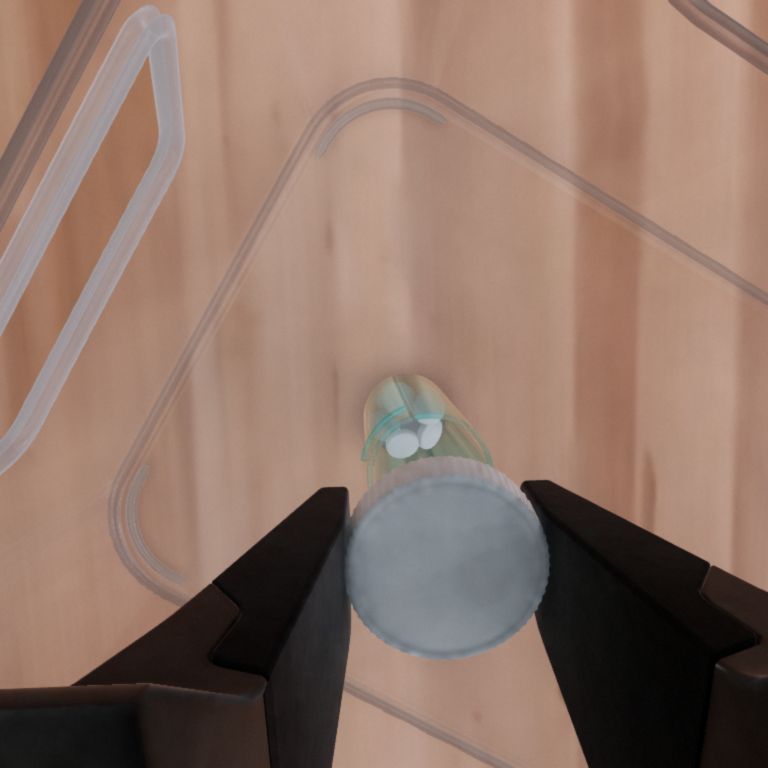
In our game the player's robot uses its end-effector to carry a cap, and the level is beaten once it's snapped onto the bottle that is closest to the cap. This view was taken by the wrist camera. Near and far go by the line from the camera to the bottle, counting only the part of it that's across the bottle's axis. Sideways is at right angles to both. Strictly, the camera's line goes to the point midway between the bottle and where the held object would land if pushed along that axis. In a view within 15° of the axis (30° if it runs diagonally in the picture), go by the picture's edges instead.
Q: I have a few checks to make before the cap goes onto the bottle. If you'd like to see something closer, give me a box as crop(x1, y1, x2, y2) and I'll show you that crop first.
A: crop(260, 360, 630, 730)
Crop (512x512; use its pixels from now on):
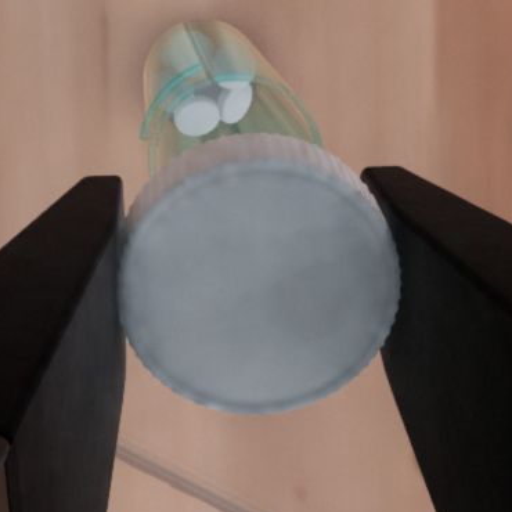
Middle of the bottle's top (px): [236, 160]
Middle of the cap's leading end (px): [252, 258]
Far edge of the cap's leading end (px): [294, 369]
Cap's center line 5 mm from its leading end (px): [257, 284]
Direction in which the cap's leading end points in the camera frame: [-0.02, -0.26, 0.97]
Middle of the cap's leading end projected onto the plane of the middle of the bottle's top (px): [221, 168]
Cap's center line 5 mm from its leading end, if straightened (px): [258, 277]
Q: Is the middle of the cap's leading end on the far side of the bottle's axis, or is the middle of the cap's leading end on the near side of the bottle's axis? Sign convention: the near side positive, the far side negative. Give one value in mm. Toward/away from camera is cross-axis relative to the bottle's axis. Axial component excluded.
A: 0
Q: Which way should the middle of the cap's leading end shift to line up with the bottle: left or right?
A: Right
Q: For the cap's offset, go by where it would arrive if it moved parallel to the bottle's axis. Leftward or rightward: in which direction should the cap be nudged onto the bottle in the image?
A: Rightward
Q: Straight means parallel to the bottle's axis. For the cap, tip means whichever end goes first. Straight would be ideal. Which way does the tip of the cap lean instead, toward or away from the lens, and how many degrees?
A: Toward the lens, 6°
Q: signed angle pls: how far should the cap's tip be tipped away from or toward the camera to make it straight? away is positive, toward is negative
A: +6°
